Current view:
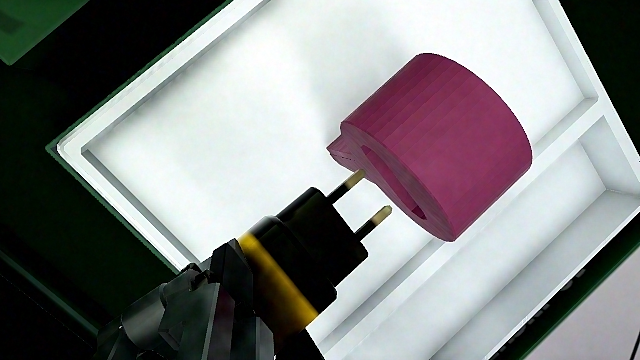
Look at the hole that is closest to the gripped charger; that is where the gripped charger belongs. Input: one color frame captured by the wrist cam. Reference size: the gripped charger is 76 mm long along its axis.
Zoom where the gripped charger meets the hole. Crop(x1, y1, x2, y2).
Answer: crop(180, 70, 470, 360)
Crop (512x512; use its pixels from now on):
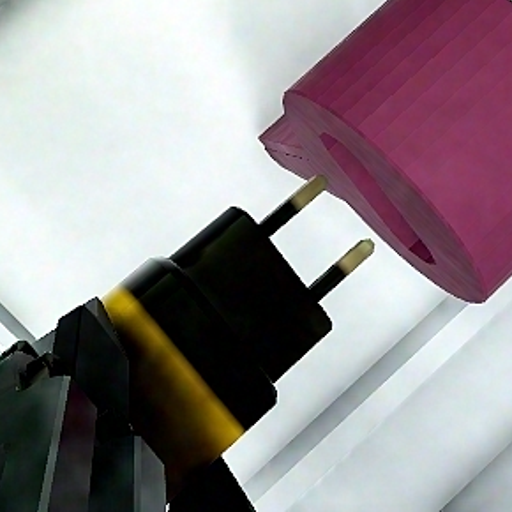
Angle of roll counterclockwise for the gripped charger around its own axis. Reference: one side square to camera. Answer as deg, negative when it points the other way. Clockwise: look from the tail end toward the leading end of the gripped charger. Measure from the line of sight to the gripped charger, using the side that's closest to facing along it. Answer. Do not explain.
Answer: -18
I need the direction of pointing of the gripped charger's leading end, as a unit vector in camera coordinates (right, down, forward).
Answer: [0.75, -0.63, 0.22]
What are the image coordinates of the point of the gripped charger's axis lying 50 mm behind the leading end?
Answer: (172, 364)
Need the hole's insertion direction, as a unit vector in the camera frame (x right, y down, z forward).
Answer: [0.74, -0.67, 0.10]
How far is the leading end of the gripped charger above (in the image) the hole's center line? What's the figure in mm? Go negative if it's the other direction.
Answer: 2.6
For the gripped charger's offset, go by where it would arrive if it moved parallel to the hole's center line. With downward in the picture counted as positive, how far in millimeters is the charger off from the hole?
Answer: -2.6 mm
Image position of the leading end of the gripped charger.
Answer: (348, 210)
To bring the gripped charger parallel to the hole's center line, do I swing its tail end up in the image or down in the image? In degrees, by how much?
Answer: Down, 1°
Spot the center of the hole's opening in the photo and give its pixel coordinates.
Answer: (377, 199)
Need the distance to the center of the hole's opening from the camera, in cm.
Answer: 18.4 cm
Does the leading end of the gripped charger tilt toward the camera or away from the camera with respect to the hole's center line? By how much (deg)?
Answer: Away, 7°
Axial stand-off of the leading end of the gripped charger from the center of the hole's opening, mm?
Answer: 6.3 mm
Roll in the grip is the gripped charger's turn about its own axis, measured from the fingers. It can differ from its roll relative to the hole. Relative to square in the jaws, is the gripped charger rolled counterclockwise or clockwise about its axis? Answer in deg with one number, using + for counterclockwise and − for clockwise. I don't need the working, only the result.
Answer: 6
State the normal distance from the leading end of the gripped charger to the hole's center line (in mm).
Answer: 2.6 mm
